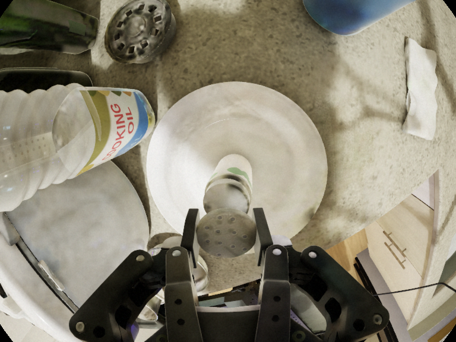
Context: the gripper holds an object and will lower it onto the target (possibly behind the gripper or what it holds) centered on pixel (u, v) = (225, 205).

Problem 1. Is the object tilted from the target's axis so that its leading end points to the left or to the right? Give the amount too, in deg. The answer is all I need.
7° left
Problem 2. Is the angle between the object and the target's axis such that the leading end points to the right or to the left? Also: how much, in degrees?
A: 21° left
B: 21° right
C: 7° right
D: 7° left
D
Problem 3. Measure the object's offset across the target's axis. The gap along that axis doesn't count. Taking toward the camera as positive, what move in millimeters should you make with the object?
-5.7 mm
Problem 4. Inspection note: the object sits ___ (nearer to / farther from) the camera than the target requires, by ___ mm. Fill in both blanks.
Nearer to, 5.7 mm
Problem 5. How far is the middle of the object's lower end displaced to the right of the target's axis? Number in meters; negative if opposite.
0.0050
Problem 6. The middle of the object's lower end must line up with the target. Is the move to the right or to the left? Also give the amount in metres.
0.0050 m left
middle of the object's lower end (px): (226, 232)
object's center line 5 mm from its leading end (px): (226, 237)
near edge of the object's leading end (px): (232, 207)
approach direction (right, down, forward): [0.11, -0.32, 0.94]
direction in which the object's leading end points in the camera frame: [-0.01, -0.34, 0.94]
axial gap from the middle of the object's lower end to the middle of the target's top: 0.0443 m
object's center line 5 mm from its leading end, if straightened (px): (225, 237)
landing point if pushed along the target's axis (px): (232, 201)
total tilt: 7°
